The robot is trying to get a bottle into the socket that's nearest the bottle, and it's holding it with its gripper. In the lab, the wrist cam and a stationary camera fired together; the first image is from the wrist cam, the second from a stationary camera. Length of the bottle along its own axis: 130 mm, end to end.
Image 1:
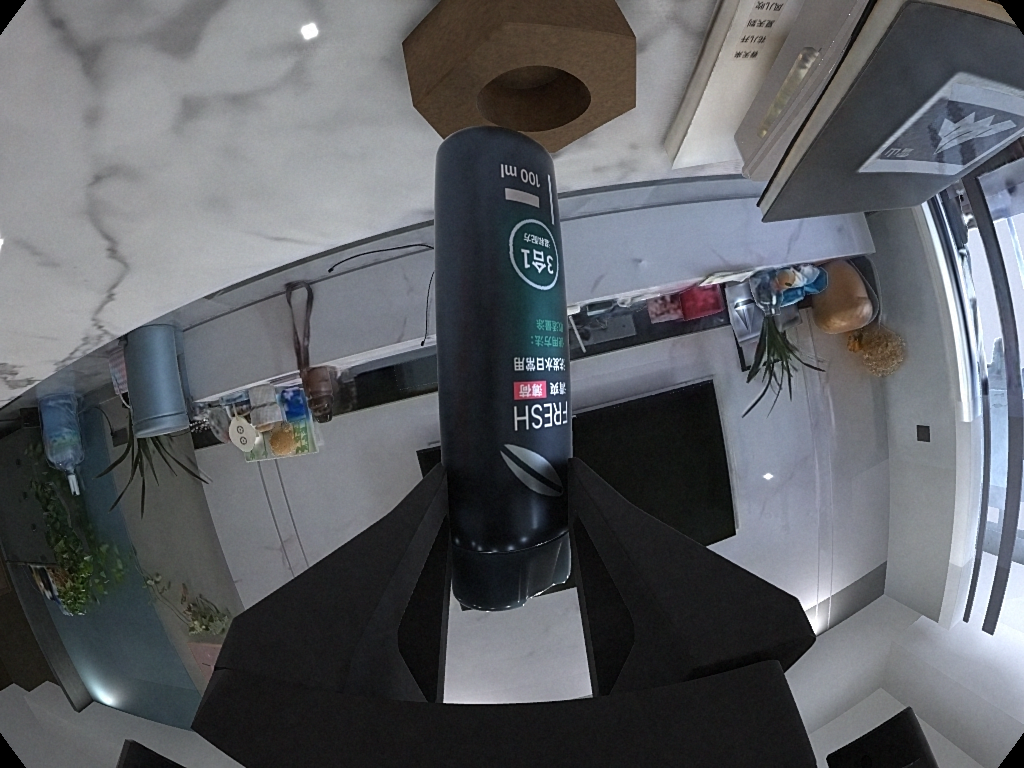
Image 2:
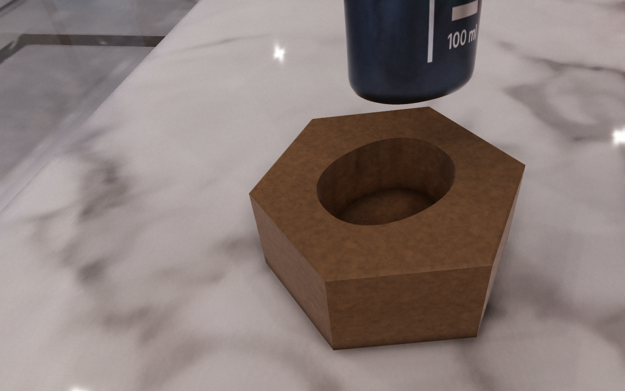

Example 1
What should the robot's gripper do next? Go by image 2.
Swing the bottle's rear end 11 degrees to the near side, pivoting on its leading end. Move the bottle 6.4 mm left and 17.5 mm to the near side. Then guide it straight in.
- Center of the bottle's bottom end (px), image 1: [496, 150]
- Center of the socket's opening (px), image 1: [536, 102]
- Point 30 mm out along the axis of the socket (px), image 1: [560, 174]
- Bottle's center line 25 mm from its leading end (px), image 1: [499, 223]
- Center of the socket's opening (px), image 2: [386, 177]
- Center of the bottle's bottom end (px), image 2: [410, 86]
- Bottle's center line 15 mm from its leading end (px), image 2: [413, 34]
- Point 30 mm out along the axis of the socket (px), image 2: [386, 88]
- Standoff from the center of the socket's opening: 20.0 mm
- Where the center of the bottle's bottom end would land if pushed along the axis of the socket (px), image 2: [408, 142]
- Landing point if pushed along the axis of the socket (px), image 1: [482, 102]
